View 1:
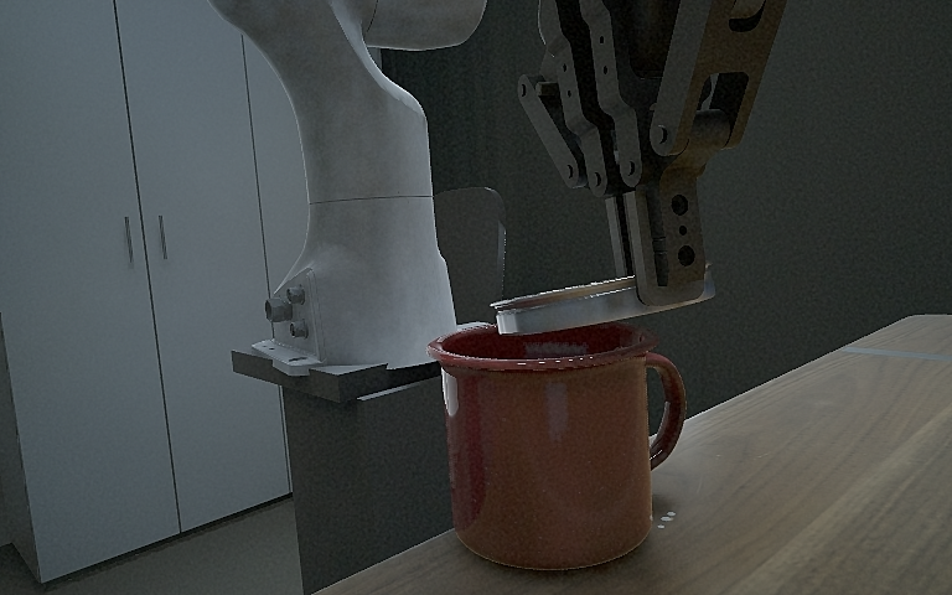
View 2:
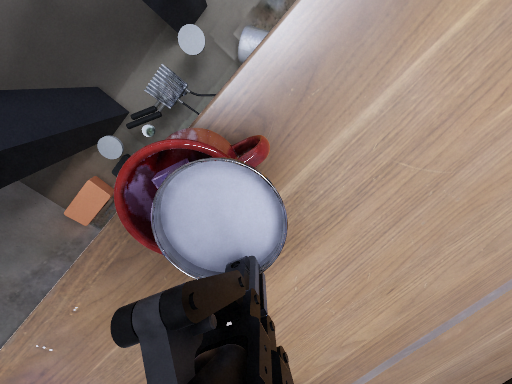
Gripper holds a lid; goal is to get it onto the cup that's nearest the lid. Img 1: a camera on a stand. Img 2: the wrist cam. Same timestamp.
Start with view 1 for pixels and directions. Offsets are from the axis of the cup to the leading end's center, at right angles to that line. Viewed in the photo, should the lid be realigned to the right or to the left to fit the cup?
Left
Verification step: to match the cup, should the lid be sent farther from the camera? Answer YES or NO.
YES
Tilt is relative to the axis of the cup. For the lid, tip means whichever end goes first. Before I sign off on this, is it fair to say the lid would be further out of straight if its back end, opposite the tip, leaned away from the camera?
Yes
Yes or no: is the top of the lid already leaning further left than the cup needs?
yes
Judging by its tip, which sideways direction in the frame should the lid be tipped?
Left
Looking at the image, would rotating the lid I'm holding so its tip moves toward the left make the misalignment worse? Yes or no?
No
